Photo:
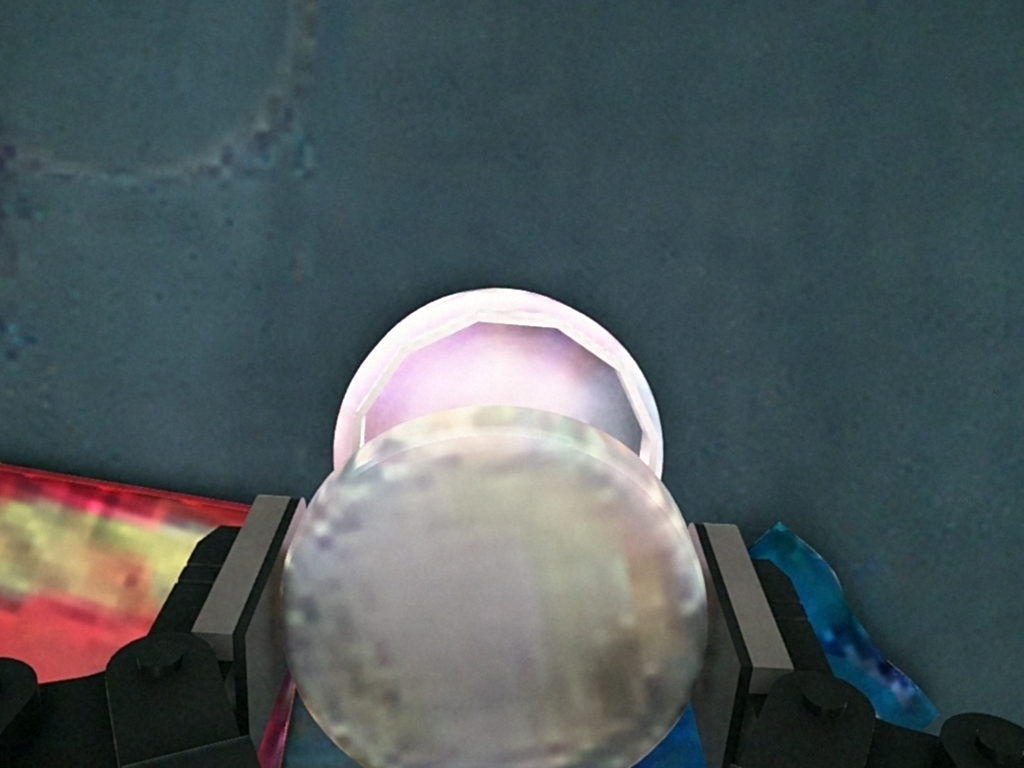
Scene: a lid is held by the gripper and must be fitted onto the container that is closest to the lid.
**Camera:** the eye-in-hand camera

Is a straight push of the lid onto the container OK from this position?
No. Swing the lid's rear end 5° to the right and 8° toward the viewer, pivoting on its leading end. Shift the lid 5 mm to the right and 11 mm toward the viewer. Then guide it straight on.

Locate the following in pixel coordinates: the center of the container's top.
(505, 468)

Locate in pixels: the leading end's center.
(495, 597)

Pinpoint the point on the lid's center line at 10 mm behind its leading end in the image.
(493, 635)

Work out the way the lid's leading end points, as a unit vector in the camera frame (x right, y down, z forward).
[0.01, -0.32, 0.95]

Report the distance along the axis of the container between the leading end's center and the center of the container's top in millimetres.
Hard to tell when looking along the axis: probably 25 to 44 mm. A look from the side would settle it.

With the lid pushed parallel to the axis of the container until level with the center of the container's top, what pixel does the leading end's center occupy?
(487, 534)

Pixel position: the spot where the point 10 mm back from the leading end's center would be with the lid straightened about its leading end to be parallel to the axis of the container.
(498, 624)
